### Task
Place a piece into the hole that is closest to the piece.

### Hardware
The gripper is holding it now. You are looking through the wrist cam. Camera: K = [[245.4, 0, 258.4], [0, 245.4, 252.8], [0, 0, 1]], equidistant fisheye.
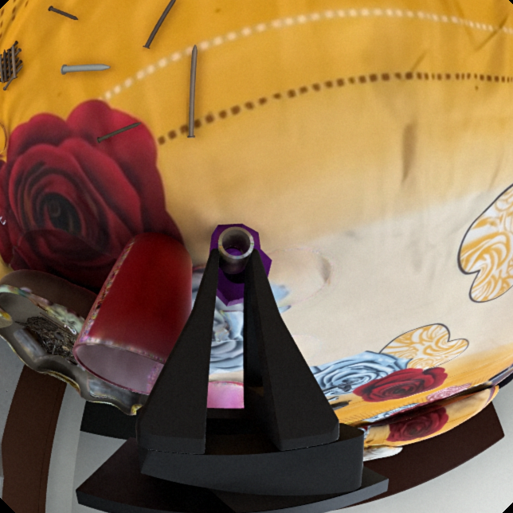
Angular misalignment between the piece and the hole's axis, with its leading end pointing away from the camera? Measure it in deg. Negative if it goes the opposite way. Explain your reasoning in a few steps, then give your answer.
If it were straight, the piece would be seen about 17° from end-on
It's seen about 22° from end-on
Its tail end leans 22 - 17 = 5° away from the camera, so its leading end points towards the camera
Answer: -5
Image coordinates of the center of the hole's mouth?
[238, 267]
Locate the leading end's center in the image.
[232, 259]
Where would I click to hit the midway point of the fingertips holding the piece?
[233, 253]
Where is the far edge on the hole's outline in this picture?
[243, 252]
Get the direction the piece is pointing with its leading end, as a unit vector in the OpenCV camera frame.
[-0.18, 0.38, 0.91]
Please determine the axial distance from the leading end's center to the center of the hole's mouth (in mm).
10.5 mm
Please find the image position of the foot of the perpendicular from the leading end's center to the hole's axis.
[240, 261]
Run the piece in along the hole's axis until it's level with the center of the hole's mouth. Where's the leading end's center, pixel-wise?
[230, 265]
